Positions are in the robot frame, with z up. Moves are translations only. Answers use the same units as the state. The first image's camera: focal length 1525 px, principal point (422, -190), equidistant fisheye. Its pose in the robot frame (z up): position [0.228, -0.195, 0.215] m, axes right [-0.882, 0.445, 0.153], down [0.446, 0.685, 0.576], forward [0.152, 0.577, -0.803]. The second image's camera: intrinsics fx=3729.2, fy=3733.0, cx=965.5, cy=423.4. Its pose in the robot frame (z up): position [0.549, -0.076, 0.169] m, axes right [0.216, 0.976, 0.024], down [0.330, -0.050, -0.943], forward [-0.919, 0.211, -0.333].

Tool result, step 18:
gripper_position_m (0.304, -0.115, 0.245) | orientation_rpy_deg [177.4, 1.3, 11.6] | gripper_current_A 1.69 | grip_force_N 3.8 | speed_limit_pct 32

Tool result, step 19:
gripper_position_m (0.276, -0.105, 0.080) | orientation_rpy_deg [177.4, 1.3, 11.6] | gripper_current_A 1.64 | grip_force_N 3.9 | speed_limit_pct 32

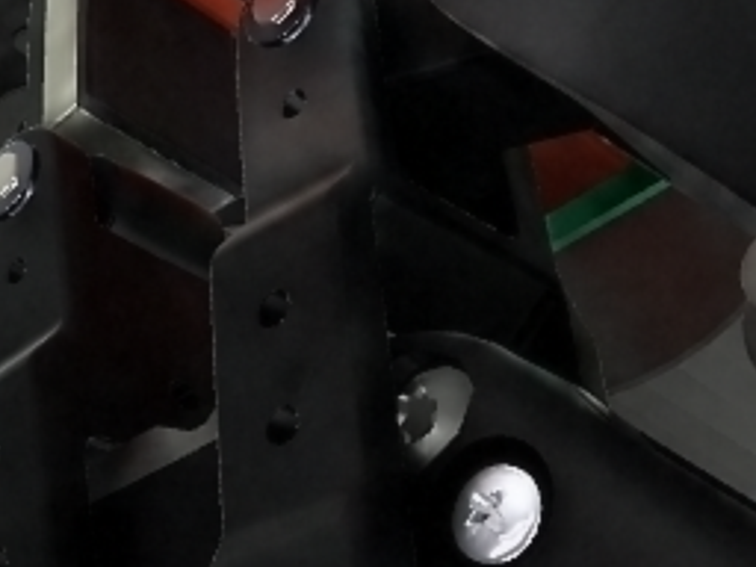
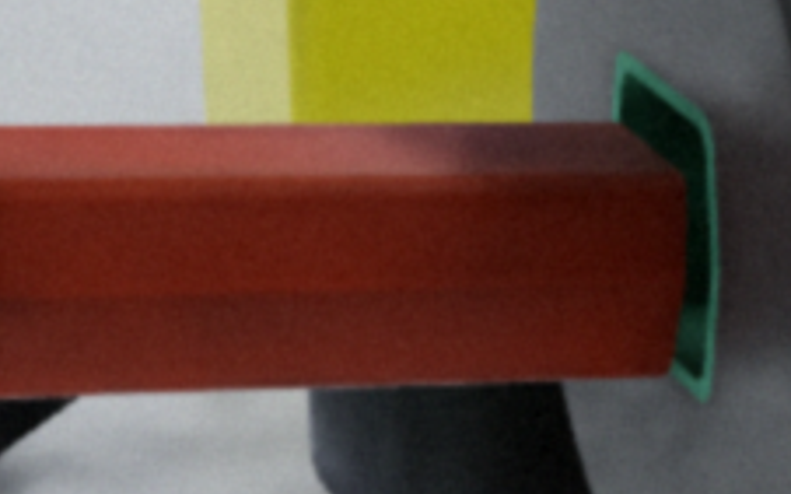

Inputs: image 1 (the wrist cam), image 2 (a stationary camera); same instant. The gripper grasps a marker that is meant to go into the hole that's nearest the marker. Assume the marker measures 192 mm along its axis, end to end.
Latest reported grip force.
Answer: 3.9 N

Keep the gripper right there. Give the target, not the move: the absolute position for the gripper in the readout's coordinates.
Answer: (0.276, -0.105, 0.080)

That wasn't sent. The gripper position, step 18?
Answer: (0.304, -0.115, 0.245)
